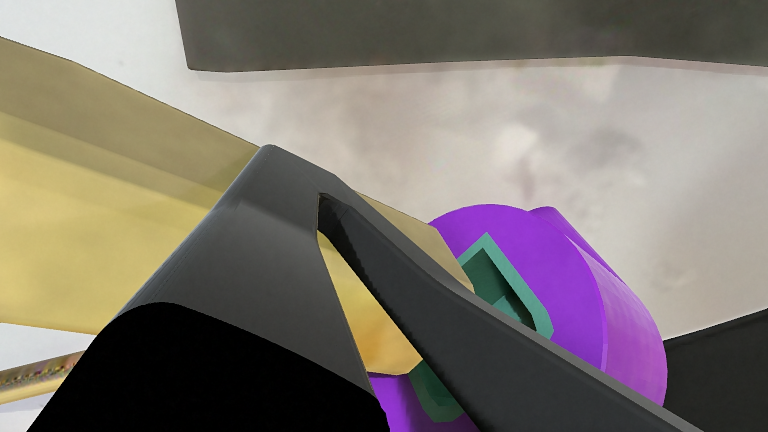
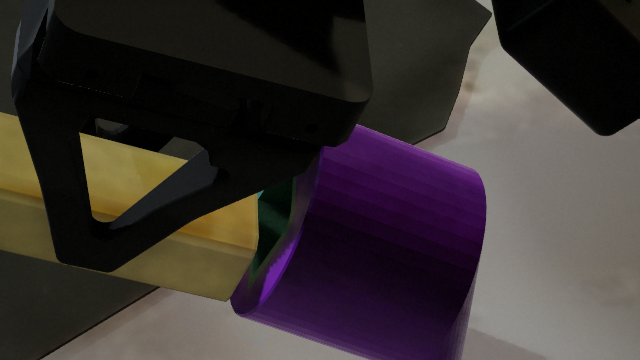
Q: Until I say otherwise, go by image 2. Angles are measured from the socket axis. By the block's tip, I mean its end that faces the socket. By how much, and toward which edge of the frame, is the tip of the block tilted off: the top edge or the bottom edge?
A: 5° toward the top edge

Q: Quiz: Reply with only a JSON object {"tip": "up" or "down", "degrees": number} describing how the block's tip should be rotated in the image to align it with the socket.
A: {"tip": "down", "degrees": 5}

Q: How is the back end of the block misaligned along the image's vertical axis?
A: Tilted down

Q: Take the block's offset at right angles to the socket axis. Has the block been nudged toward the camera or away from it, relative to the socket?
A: Away from it

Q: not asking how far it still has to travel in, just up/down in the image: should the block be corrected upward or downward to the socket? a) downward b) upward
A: b

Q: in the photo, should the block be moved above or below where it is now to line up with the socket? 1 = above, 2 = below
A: 1

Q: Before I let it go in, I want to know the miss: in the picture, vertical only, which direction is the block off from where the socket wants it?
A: Down
